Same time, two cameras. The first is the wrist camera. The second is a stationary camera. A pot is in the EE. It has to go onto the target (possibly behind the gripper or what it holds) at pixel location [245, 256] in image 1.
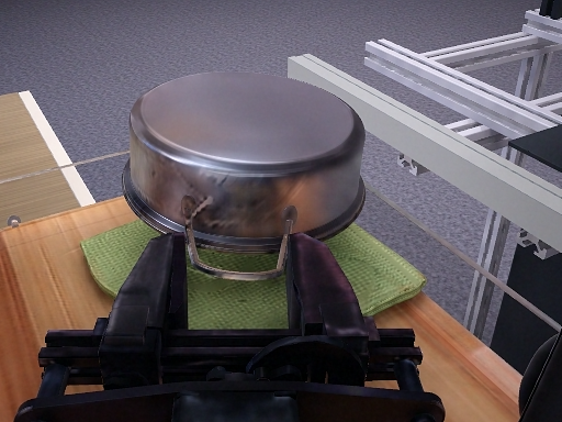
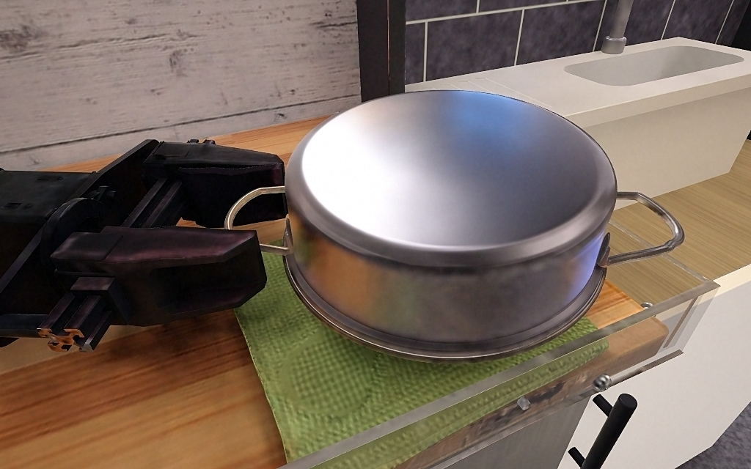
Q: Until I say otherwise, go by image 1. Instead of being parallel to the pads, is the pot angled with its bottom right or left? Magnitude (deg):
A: 2° left

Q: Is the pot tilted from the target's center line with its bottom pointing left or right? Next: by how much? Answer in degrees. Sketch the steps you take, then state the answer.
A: Bottom at (244, 179)
20 mm back along its center line: (247, 134)
If it were straight, that would be at (242, 134)
The difference has a component of 4.8 px right
At about 2.61 px/mm, that's 4.8 / 2.61 = 1.8 mm
Its top leans asin(1.8 / 20) = 5° that way, so its bottom points left
=> 5° left

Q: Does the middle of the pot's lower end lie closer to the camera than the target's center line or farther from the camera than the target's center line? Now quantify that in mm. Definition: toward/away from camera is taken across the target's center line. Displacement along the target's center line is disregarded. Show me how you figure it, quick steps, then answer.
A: Image 1: bottom at (244, 179), target at (245, 256)
Image 2: bottom at (436, 230), target at (387, 287)
Let g be the gap along the axis, d the offset away from image 1's camera, and s the offset to the right in image 1
s ≈ 0.7 mm
In image 1 it looks 30.8 mm out along the axis: 0.79 g + 0.61 d = 30.8
In image 2 it looks 16.5 mm across the axis (right is positive): 1.0 d - 0.04 s = 16.5
Solving: g = 26.2 mm, d = 16.5 mm
=> 16.5 mm farther

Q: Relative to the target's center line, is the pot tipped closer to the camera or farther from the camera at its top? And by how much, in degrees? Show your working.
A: Bottom at (244, 179)
20 mm back along its center line: (247, 134)
If it were straight, that would be at (242, 134)
The difference has a component of 0.3 px closer to the camera
At about 1.16 px/mm, that's 0.3 / 1.16 = 0.3 mm
Its top leans asin(0.3 / 20) = 1° that way, so its bottom points farther from the camera
=> 1° closer
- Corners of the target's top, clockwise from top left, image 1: (70, 239), (283, 167), (436, 275), (182, 405)
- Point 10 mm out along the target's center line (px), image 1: (244, 236)
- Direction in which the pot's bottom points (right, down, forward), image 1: [-0.09, 0.83, 0.55]
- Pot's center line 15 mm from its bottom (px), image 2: (439, 192)
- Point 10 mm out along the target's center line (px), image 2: (386, 266)
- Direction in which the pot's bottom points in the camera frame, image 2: [0.05, 0.74, 0.67]
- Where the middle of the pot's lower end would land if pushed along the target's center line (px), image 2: (433, 289)
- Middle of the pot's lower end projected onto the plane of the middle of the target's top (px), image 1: (246, 232)
